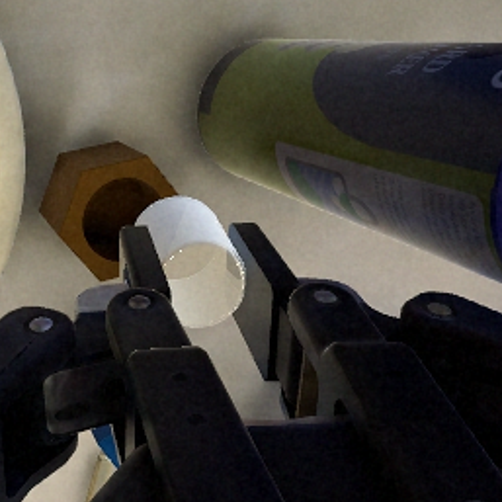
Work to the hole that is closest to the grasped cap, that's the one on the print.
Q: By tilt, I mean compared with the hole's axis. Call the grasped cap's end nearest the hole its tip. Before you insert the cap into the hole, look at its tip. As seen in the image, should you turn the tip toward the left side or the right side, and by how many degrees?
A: The left side, 13 degrees
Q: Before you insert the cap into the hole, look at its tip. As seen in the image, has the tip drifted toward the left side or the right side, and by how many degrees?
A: The right side, 13 degrees
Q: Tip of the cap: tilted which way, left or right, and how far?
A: 13° to the right
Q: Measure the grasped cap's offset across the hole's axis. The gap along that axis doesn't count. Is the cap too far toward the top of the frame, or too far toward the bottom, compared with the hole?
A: Too far toward the top
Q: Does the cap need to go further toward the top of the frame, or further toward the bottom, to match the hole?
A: Further toward the bottom
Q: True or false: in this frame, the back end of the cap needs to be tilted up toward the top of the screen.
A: True
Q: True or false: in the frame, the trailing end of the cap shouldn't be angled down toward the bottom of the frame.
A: True
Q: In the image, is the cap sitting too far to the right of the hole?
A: Yes
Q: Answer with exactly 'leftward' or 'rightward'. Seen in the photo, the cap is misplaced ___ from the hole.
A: rightward
